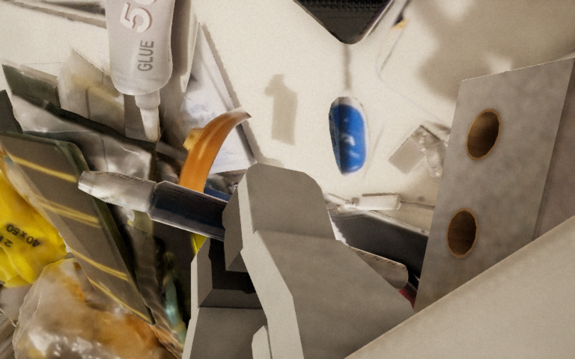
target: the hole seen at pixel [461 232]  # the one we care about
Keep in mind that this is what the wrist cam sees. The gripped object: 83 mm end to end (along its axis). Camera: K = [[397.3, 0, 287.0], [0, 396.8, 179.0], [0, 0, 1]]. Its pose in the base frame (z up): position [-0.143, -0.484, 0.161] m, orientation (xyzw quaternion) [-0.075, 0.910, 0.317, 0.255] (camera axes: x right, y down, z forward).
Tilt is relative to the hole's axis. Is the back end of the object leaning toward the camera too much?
Yes
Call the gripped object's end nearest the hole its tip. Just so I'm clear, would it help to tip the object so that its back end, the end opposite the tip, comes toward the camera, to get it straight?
No
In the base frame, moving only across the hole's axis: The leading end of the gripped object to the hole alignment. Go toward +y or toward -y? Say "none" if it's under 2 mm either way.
-y
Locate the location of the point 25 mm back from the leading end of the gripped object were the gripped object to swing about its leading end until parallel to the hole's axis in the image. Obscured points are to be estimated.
[313, 268]
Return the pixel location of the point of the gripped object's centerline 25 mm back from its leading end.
[321, 253]
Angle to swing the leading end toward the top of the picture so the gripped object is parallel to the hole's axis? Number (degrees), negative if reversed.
9
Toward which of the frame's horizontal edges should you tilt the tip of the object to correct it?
Toward the top edge
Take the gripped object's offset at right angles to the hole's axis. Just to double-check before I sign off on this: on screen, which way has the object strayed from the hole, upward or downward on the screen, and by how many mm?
Downward, 14.3 mm
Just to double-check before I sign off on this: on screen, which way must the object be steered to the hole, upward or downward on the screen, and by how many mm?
Upward, 14.3 mm
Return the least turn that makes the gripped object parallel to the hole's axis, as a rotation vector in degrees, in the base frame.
[-7, 0, 11]
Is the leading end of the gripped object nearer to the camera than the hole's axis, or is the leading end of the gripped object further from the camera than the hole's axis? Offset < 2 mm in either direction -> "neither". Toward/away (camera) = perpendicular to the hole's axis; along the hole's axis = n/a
Further
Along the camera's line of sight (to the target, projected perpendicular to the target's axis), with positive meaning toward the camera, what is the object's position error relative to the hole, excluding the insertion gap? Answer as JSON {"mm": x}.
{"mm": -3.9}
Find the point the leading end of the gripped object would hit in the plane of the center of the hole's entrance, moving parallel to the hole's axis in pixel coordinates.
[449, 283]
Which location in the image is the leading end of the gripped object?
[401, 278]
